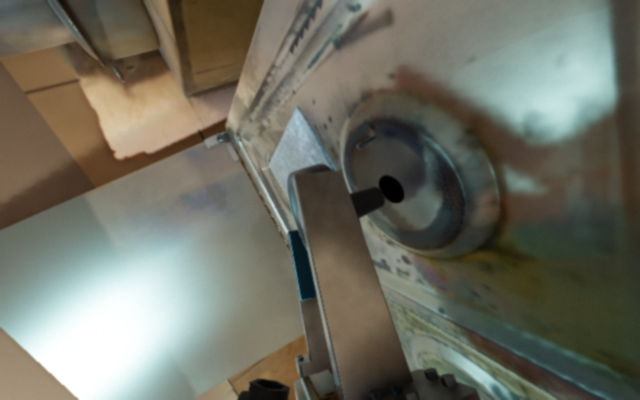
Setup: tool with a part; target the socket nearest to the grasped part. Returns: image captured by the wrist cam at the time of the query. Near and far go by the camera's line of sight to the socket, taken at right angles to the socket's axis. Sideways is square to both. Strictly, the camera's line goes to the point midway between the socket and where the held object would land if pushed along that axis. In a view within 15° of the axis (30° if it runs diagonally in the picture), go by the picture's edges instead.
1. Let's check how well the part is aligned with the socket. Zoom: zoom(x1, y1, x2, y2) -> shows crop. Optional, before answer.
zoom(330, 160, 430, 260)
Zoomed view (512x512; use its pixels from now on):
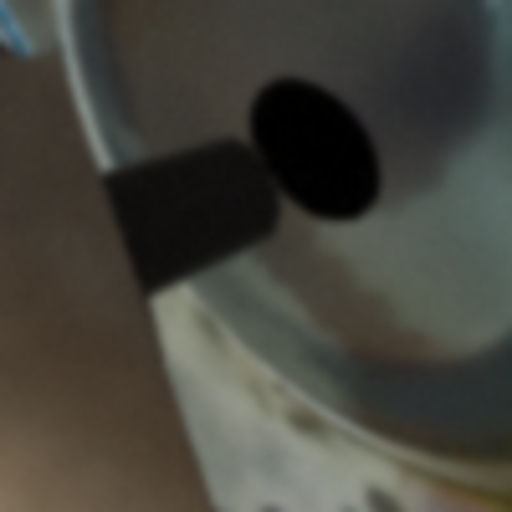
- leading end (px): (246, 188)
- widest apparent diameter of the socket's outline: 163 px
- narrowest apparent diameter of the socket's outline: 104 px
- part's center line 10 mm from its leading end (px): (184, 212)
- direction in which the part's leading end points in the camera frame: [0.89, -0.32, 0.33]
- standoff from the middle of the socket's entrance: 10 mm
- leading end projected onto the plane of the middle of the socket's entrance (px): (299, 151)

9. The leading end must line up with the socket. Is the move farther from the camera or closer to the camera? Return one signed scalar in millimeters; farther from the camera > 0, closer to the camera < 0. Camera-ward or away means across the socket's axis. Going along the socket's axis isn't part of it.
-2

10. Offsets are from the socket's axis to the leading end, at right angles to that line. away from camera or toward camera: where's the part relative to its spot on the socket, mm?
away from camera, 2 mm

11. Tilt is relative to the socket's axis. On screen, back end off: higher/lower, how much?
Higher, 11°

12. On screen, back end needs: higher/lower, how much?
Lower, 11°
